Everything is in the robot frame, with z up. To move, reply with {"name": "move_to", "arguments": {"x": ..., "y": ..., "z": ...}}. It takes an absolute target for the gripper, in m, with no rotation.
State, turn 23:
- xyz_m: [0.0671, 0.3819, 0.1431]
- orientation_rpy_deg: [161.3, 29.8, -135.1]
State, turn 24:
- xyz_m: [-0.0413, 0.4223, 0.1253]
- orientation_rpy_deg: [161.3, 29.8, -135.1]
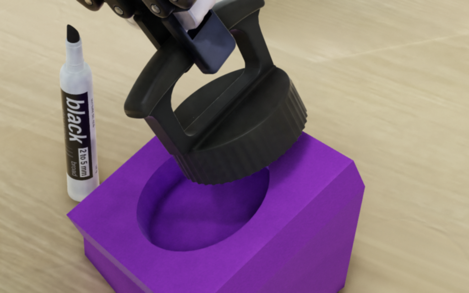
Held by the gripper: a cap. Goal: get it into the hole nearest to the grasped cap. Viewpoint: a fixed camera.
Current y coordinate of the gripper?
0.4223 m
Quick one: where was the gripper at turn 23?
[0.0671, 0.3819, 0.1431]
